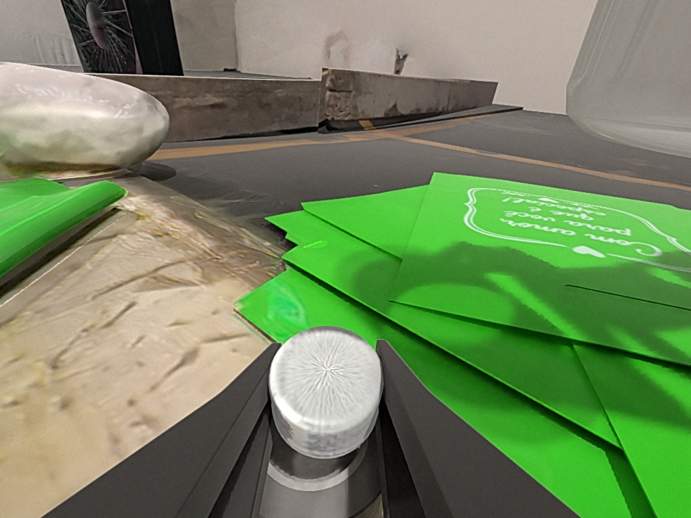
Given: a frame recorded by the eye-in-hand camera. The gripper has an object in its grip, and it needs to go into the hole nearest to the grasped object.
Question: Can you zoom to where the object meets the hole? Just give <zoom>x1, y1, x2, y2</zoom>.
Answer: <zoom>160, 248, 430, 518</zoom>
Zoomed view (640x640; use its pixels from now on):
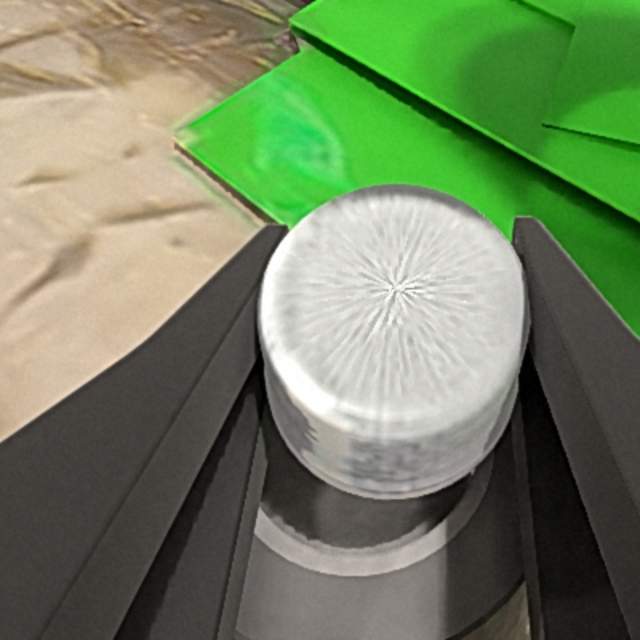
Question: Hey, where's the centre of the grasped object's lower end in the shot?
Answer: (393, 361)
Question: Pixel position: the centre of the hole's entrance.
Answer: (362, 432)
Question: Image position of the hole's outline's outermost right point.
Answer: (477, 432)
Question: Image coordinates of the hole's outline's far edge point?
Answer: (366, 336)
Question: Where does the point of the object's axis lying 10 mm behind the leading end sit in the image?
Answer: (394, 323)
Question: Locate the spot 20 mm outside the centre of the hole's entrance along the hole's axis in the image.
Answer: (364, 334)
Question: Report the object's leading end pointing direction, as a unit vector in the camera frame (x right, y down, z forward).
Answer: [-0.05, 0.73, 0.68]
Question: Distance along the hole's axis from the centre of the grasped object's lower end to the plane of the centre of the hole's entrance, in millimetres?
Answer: 18.5 mm
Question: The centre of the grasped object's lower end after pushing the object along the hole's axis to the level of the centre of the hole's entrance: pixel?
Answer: (389, 451)
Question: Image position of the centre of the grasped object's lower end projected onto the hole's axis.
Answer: (363, 342)
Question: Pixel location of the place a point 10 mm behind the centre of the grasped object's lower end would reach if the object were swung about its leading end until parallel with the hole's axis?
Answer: (396, 305)
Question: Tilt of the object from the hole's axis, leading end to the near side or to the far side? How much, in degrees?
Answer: 13 deg to the far side
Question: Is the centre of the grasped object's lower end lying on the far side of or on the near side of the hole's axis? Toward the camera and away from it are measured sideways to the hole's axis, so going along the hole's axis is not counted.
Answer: Near side
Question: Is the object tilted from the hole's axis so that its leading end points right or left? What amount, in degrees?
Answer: 1 deg right
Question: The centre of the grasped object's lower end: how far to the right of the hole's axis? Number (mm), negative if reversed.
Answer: 3.9
